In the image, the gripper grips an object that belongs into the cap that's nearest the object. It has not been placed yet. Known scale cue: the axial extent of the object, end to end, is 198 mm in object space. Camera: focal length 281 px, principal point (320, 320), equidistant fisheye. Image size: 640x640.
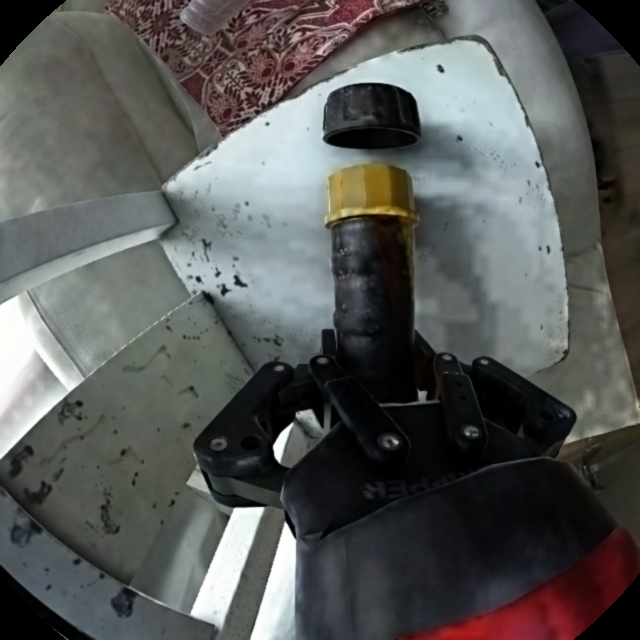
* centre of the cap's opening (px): (372, 139)
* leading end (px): (369, 180)
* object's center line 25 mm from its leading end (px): (372, 223)
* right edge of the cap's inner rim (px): (417, 140)
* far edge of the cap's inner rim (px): (372, 148)
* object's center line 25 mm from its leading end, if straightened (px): (370, 224)
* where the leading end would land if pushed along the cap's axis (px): (367, 142)
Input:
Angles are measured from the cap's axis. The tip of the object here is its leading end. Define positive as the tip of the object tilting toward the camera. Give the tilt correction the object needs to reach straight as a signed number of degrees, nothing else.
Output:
15
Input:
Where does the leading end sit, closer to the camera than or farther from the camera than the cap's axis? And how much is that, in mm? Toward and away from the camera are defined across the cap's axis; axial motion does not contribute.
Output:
Unclear from this view: somewhere between 2.0 mm closer and 8.0 mm farther. I'd look again from closer, or from another side.
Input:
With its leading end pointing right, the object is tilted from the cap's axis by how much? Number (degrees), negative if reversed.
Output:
-2
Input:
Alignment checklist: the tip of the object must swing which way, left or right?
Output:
right
